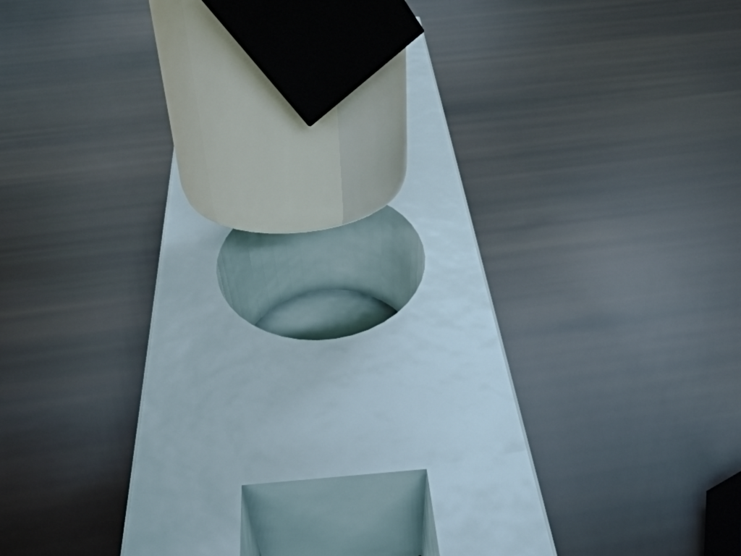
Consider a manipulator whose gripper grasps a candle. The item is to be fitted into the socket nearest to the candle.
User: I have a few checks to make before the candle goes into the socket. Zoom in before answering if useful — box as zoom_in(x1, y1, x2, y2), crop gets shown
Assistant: zoom_in(150, 0, 570, 420)
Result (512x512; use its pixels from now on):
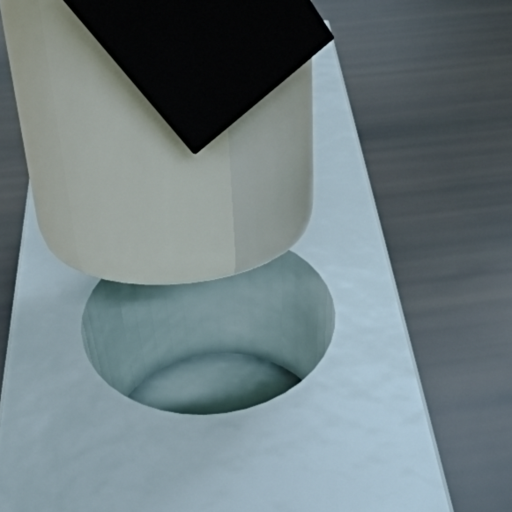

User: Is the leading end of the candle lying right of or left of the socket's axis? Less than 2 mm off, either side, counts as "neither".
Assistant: Left

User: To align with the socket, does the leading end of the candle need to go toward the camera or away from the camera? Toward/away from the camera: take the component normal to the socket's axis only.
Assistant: Toward

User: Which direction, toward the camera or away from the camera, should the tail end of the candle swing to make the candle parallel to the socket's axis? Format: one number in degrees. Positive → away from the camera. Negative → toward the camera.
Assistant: -16

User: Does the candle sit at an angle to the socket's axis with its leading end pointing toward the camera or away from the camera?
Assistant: Toward

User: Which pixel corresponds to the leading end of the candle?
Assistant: (178, 225)

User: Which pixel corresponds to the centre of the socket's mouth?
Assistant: (208, 315)

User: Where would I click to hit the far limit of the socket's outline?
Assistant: (199, 232)

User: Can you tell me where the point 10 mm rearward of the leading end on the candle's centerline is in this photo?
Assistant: (173, 174)

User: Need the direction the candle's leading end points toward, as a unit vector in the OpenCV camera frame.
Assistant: [0.03, 0.85, 0.52]

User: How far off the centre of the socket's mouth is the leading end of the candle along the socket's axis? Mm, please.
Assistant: 22.4 mm

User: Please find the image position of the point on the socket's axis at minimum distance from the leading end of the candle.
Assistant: (200, 230)

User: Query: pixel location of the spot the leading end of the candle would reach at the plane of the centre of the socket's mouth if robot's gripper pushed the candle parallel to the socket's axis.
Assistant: (187, 309)
